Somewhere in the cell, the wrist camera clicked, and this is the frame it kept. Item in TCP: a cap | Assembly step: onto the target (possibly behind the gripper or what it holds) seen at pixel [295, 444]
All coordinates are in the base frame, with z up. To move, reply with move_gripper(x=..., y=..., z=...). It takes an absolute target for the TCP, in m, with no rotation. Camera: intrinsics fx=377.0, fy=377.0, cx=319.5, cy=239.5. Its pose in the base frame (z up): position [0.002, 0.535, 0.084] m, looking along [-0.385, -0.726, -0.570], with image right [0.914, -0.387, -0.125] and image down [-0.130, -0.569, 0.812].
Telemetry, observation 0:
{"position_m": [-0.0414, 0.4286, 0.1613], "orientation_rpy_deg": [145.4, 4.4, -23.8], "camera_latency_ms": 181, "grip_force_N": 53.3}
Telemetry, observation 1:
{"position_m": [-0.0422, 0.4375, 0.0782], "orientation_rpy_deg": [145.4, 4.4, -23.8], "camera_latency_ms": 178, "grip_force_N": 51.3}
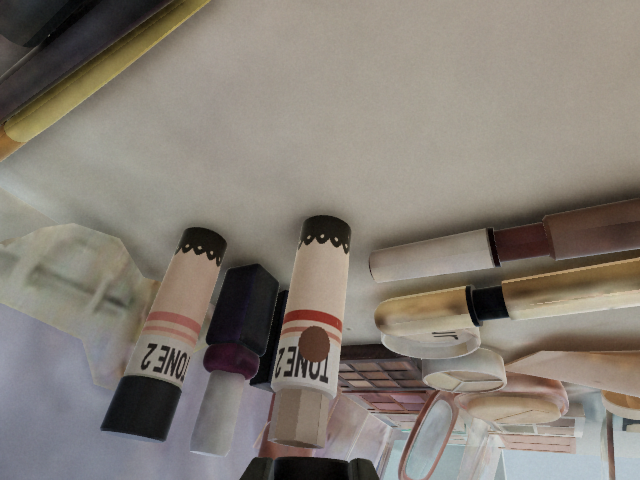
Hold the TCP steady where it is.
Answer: move_gripper(x=-0.0422, y=0.4375, z=0.0782)
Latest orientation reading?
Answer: [145.4, 4.4, -23.8]
